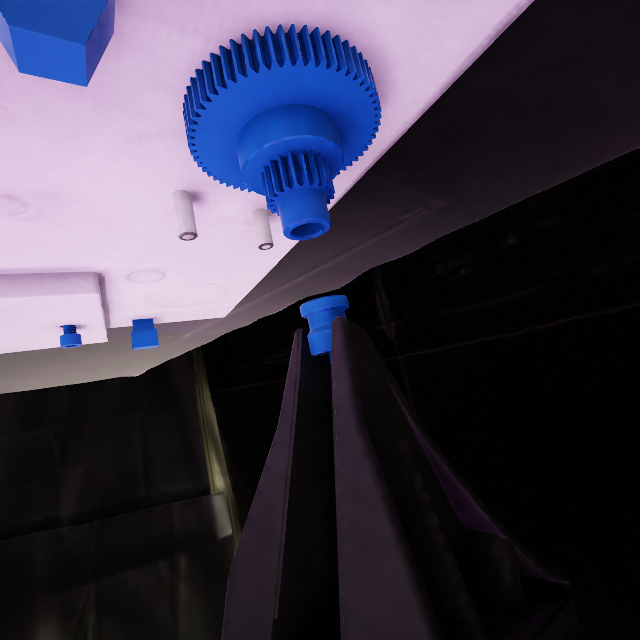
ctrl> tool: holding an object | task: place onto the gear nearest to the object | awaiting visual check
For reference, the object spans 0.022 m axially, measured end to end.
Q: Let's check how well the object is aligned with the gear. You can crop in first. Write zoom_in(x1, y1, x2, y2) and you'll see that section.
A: zoom_in(220, 170, 410, 360)
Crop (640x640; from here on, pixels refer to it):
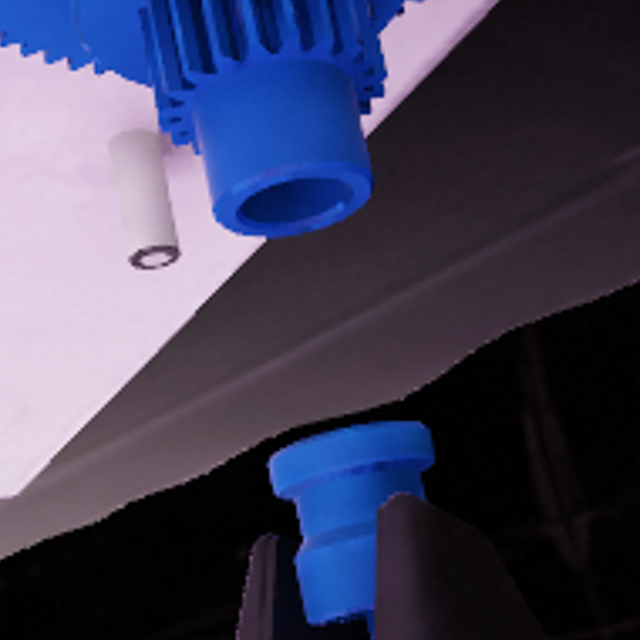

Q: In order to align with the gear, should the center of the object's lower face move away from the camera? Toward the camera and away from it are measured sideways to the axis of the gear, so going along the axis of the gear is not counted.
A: Yes

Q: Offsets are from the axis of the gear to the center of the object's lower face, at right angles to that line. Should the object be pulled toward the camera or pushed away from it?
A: pushed

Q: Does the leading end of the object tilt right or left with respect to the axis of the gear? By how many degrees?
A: 0 degrees

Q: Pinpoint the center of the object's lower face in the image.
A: (348, 443)

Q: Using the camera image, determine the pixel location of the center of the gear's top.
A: (295, 205)

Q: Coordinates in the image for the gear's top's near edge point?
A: (287, 170)

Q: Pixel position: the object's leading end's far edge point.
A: (351, 457)

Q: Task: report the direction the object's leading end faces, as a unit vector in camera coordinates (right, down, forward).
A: [-0.21, -0.97, 0.14]

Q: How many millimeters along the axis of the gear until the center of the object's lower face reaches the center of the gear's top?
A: 23.4 mm

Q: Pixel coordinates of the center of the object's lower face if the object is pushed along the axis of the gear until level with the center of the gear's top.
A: (296, 197)

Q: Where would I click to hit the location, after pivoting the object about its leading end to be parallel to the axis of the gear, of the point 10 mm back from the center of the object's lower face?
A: (371, 553)
